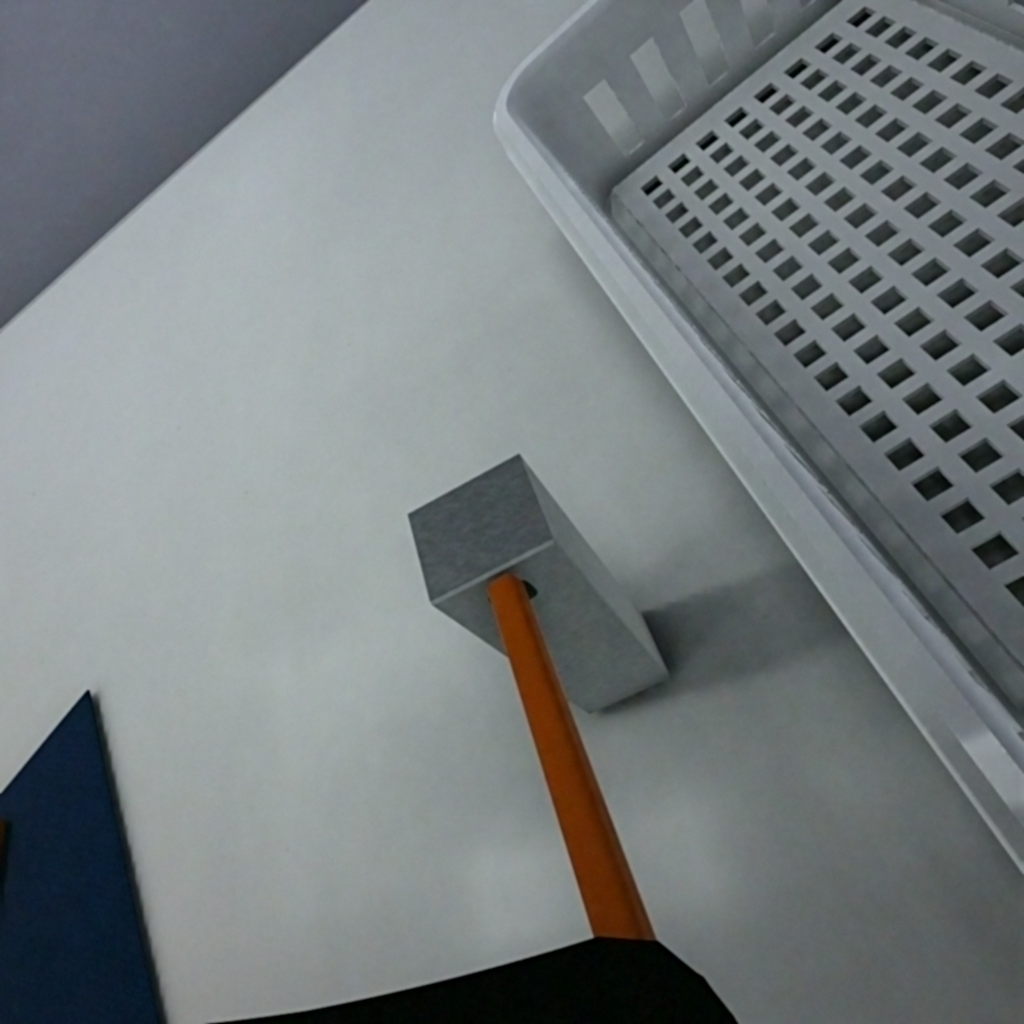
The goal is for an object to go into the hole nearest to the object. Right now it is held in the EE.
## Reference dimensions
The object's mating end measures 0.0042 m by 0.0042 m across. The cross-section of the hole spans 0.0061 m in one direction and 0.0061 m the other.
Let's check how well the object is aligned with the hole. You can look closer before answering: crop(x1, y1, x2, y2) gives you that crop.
crop(290, 510, 680, 900)
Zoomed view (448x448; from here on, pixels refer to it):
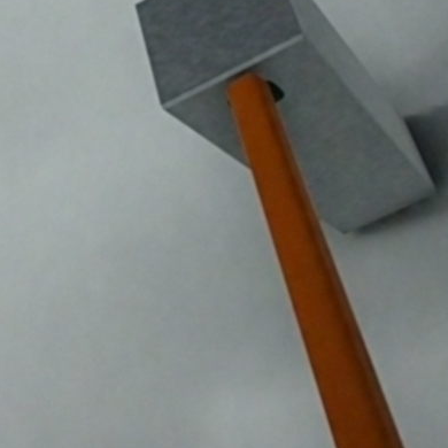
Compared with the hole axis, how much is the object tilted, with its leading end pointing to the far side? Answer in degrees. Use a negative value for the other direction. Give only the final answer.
1
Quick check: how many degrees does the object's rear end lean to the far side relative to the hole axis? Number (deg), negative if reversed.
-1
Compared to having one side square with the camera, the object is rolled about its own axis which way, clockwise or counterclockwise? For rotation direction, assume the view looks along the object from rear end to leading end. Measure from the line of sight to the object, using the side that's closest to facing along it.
Counterclockwise
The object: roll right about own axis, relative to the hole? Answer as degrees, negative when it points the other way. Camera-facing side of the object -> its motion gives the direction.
-7
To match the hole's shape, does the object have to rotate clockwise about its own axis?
Yes
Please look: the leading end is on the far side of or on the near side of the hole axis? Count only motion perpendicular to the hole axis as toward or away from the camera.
Near side
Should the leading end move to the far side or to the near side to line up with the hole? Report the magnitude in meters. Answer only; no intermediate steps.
Far side, 0.0062 m
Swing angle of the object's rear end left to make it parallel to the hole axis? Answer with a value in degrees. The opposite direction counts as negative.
0
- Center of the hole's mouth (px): (256, 98)
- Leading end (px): (246, 83)
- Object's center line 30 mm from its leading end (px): (340, 361)
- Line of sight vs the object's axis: 59°
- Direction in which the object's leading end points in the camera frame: [-0.29, -0.76, 0.59]
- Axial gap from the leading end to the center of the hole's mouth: 0.0012 m
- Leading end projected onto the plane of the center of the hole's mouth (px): (243, 74)
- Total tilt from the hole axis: 1°
